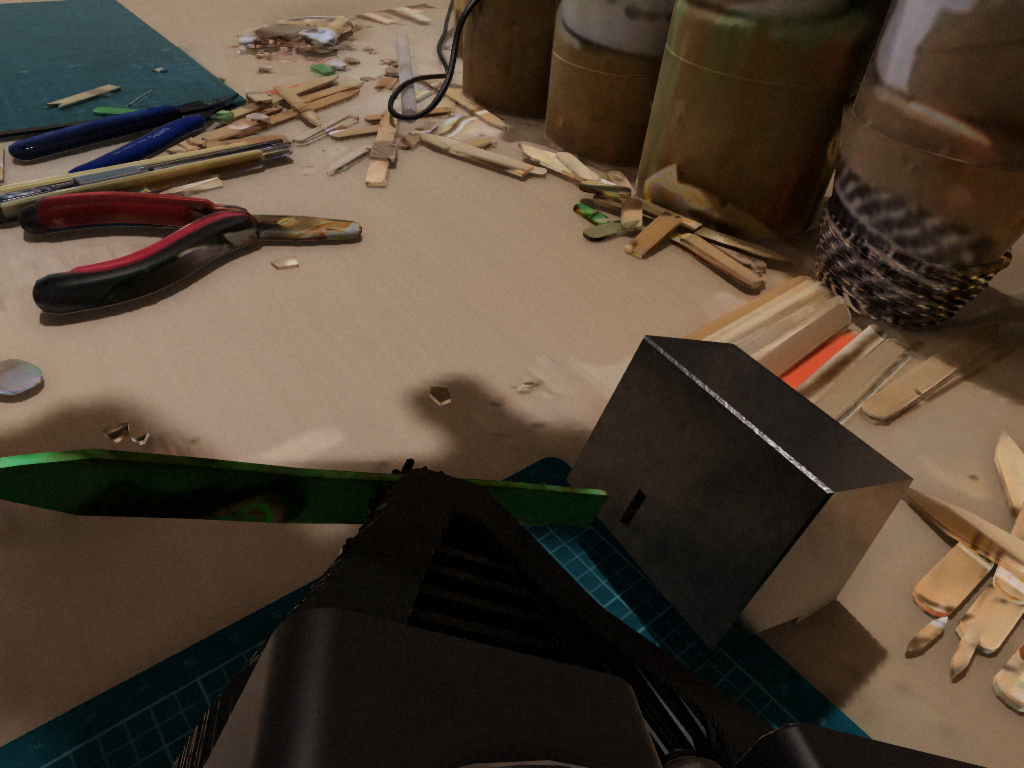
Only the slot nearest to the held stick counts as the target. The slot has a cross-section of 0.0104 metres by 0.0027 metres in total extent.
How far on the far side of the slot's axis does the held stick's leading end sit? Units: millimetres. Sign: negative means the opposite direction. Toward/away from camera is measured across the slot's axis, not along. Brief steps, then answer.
Leading end at (597, 509), slot at (632, 508)
Gap along the axis ≈ 16.5 mm
Pushed straight in, it lands at (646, 502)
Its miss has a component of 14.7 px to the near side
Scale that way ≈ 3.25 px/mm
Offset = 14.7 / 3.25 = 4.5 mm
So: -4.5
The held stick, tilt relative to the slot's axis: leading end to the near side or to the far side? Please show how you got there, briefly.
If it were straight, the held stick would be seen about 44° from end-on
It's seen about 41° from end-on
Its back end leans 44 - 41 = 3° to the near side, so its leading end points to the far side
So: Far side
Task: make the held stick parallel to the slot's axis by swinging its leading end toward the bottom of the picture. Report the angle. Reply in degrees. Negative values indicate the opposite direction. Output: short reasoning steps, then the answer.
Leading end at (597, 509)
50 mm back along its center line: (405, 499)
If it were straight, that would be at (398, 536)
The difference has a component of 36.1 px toward the top of the picture
At about 5.89 px/mm, that's 36.1 / 5.89 = 6.1 mm
Its back end leans asin(6.1 / 50) = 7° that way, so its leading end points toward the bottom of the picture
So: -7
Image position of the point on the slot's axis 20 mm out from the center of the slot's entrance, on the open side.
(573, 517)
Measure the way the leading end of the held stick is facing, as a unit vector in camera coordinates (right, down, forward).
[0.74, 0.15, 0.65]
